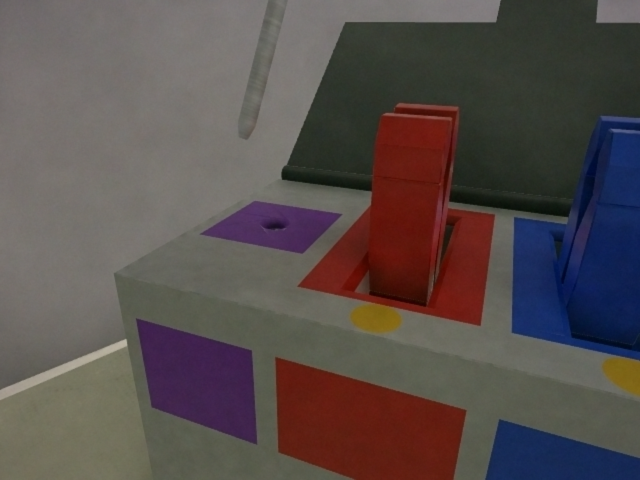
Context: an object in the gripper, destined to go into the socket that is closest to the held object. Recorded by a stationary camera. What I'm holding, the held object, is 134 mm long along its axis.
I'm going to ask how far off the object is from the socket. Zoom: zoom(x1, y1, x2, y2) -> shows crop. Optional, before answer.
zoom(110, 0, 390, 280)
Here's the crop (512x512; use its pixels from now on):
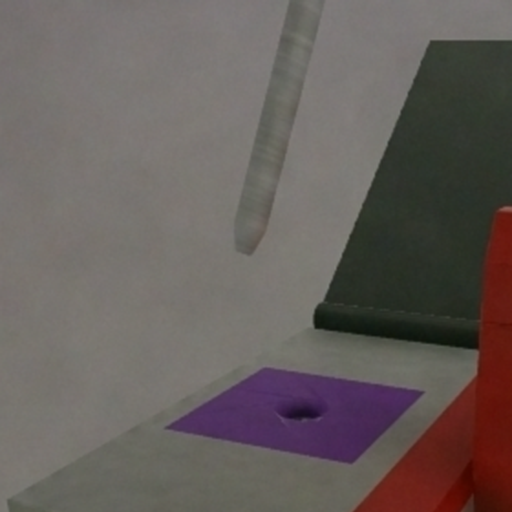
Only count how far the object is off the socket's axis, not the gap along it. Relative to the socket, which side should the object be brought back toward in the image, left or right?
Right
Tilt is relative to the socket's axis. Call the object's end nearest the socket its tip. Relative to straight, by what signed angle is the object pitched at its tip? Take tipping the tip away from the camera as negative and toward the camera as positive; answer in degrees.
+11°
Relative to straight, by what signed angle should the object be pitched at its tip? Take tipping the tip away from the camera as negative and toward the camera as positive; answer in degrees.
-11°
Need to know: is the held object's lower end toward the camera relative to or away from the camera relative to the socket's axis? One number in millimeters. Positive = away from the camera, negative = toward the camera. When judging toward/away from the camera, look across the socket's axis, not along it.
-5
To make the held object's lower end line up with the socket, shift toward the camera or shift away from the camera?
Away
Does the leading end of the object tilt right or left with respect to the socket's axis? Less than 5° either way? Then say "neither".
Left
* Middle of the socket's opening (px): (302, 408)
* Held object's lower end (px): (243, 253)
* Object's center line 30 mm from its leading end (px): (293, 54)
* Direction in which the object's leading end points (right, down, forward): [-0.28, 0.94, 0.18]
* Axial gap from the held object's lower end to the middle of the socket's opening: 28 mm
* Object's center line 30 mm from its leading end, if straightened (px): (231, 38)
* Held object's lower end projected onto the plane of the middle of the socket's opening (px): (252, 421)
